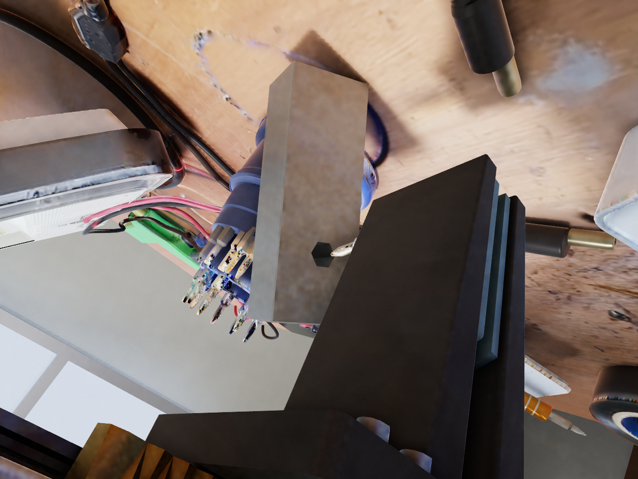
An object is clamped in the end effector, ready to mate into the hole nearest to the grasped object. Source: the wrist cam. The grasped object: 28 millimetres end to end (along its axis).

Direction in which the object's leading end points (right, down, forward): [-0.69, 0.28, 0.66]
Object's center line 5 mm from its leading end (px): (344, 250)
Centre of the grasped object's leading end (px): (331, 254)
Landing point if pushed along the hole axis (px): (326, 255)
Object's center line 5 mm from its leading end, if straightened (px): (340, 253)
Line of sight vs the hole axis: 27.8°

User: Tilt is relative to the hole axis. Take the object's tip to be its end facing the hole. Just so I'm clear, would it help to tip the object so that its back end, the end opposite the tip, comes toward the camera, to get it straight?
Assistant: Yes
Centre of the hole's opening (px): (323, 254)
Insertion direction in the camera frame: [-0.46, 0.08, 0.89]

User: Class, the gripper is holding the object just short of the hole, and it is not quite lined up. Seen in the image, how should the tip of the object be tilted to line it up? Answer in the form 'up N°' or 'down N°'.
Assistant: up 10.0°

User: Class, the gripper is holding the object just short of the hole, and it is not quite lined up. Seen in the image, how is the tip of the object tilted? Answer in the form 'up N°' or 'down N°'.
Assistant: down 10.0°
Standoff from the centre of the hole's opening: 3.0 mm
